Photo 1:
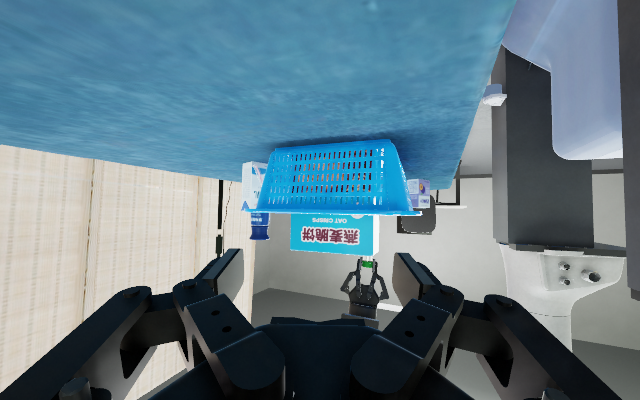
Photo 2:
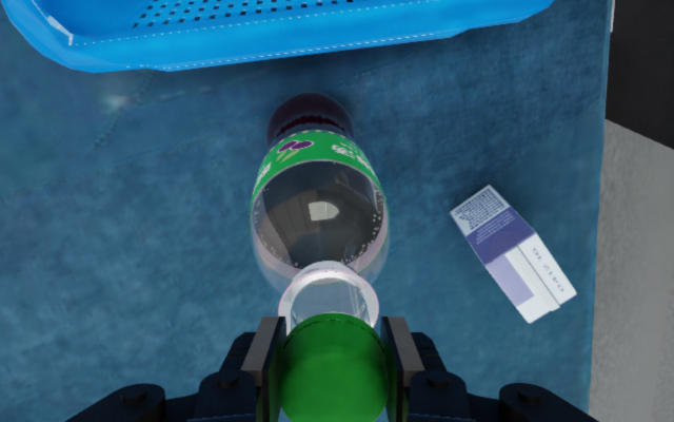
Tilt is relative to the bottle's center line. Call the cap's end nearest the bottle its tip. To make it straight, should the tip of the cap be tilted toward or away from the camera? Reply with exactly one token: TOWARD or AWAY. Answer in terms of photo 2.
TOWARD
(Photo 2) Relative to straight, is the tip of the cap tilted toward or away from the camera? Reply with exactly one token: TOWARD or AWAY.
AWAY
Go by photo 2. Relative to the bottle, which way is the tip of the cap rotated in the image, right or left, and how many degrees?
Right, 3.5 degrees
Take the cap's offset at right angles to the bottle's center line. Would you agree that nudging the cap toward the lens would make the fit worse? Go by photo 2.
No
